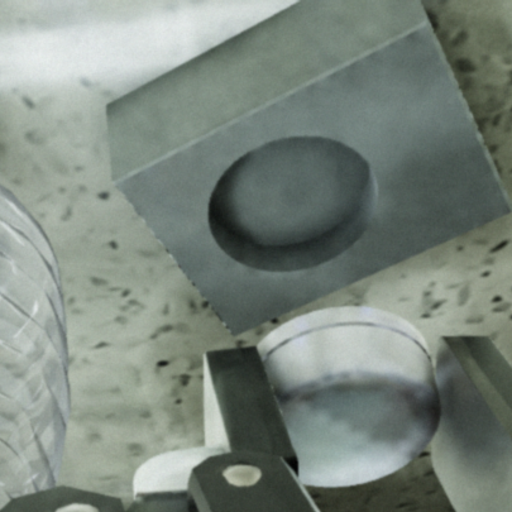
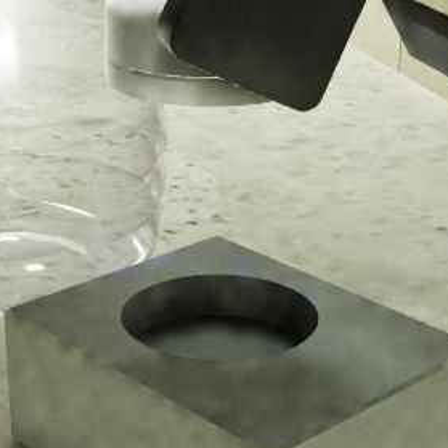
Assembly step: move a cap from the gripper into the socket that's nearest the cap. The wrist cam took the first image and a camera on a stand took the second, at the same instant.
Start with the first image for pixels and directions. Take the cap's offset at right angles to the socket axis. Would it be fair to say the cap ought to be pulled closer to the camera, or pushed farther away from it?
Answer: pulled
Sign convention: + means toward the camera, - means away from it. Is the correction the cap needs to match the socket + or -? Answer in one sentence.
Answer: The correction is +.
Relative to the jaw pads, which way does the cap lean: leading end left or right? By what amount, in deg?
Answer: 0.5 deg left
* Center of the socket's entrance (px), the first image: [292, 207]
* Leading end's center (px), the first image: [334, 372]
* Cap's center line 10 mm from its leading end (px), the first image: [346, 423]
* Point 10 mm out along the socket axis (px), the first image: [302, 247]
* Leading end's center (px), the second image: [211, 81]
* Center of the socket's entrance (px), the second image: [219, 314]
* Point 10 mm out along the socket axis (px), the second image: [220, 252]
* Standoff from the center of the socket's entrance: 35.8 mm
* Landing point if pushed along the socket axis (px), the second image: [208, 318]
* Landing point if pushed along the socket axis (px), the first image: [296, 216]
